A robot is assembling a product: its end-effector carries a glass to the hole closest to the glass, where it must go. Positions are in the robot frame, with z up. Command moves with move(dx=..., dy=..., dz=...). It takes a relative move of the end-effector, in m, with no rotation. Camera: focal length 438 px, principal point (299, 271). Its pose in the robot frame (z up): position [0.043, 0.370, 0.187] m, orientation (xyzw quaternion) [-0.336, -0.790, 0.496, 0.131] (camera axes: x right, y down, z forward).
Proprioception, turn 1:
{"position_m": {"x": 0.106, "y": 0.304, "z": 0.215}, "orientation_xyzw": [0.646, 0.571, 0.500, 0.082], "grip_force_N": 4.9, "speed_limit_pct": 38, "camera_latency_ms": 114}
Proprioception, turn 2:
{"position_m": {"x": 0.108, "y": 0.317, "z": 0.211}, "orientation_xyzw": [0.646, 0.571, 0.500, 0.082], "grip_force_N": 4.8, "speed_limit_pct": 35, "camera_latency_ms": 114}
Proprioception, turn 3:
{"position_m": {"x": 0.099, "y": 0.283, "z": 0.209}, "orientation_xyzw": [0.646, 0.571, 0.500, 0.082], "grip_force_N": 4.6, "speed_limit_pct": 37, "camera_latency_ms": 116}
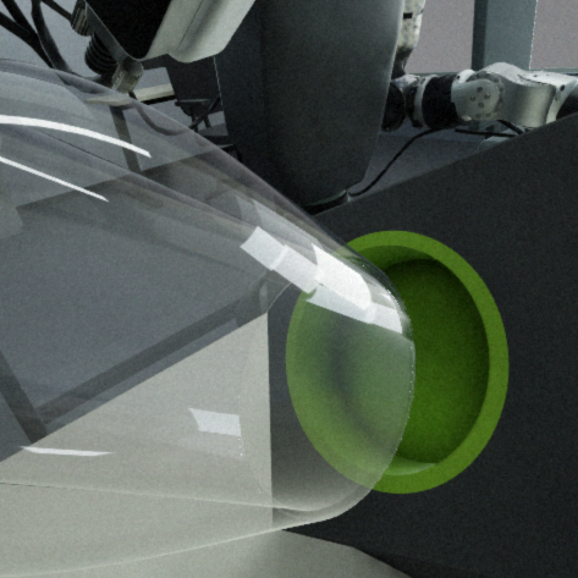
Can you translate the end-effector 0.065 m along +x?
move(dx=0.065, dy=0.000, dz=0.000)
